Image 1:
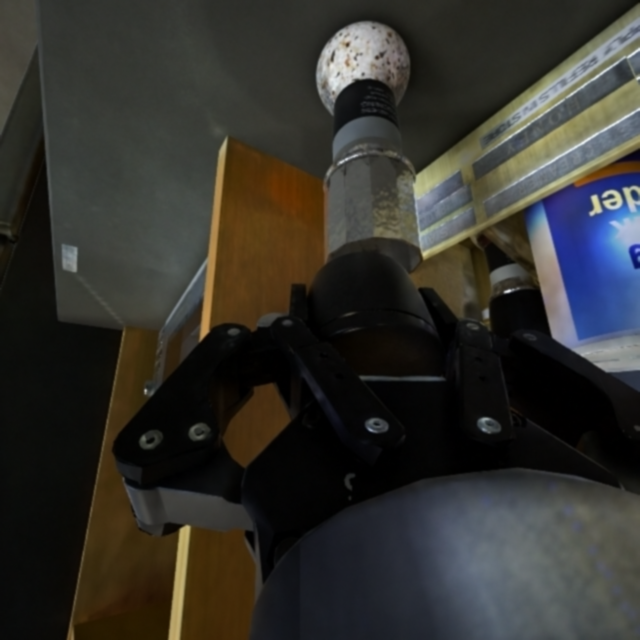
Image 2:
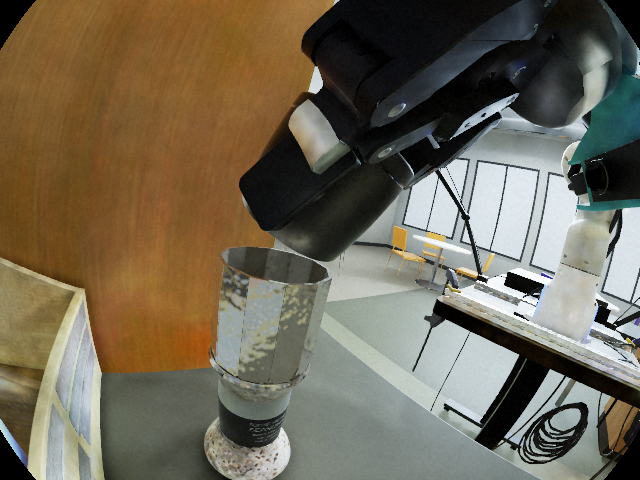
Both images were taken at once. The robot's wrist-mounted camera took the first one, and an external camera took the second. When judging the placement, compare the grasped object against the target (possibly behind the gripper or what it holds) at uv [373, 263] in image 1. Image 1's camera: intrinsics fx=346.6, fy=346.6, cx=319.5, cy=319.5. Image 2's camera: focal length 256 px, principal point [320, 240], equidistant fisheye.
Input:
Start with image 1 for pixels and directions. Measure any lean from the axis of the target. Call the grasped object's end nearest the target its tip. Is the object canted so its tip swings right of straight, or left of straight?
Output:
Left

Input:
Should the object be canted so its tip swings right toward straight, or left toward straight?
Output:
Right

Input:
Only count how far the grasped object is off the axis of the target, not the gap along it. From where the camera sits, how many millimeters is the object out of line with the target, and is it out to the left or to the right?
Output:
8 mm, to the left

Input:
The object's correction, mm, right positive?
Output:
8 mm

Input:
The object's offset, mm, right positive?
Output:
-8 mm

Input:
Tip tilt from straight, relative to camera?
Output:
25.0° away from the camera.
